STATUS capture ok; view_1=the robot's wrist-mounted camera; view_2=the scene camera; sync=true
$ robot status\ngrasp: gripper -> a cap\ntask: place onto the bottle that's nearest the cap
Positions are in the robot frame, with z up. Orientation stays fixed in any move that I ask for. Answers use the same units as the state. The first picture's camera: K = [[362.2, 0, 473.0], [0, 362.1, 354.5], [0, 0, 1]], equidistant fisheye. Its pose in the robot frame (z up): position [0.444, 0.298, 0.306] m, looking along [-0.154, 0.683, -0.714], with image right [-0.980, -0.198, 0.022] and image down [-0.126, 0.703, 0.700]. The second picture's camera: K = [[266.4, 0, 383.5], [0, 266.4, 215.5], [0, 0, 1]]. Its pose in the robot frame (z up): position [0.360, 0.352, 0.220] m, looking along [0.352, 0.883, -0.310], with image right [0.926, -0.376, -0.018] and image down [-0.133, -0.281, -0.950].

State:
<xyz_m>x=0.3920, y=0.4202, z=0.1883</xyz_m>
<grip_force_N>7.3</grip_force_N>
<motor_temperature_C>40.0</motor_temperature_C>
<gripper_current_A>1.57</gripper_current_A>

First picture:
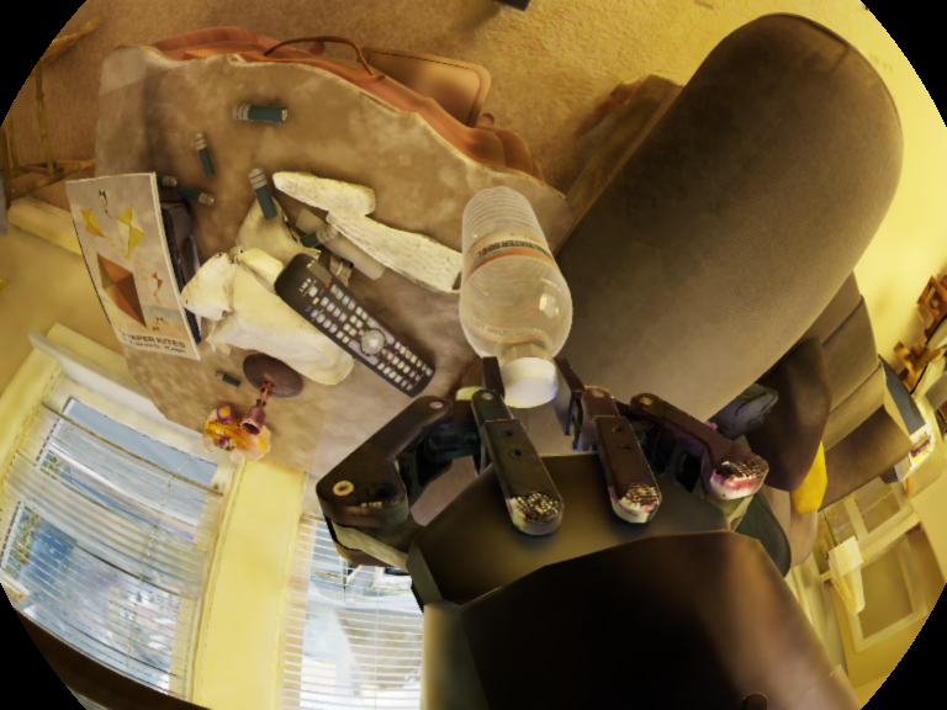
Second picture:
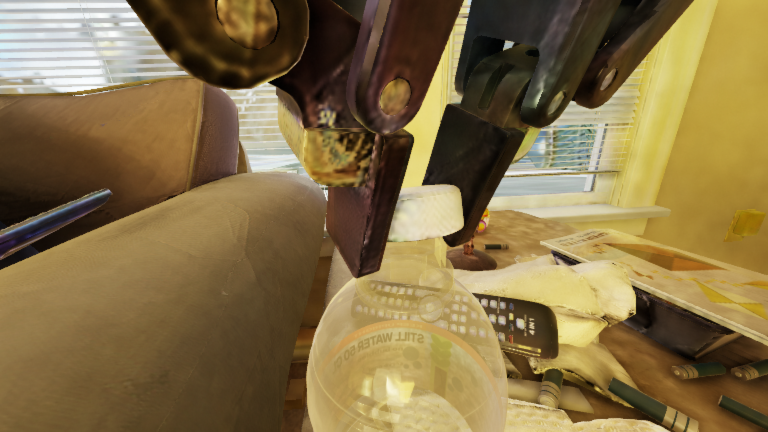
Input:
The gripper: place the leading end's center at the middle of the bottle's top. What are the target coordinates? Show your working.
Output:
Now at x=0.3920, y=0.4202, z=0.1883
Move by x=-0.0012, y=0.0012, z=-0.0036
x: 0.3920 - 0.0012 = 0.3908
y: 0.4202 + 0.0012 = 0.4214
z: 0.1883 - 0.0036 = 0.1847
Answer: x=0.3908, y=0.4214, z=0.1847
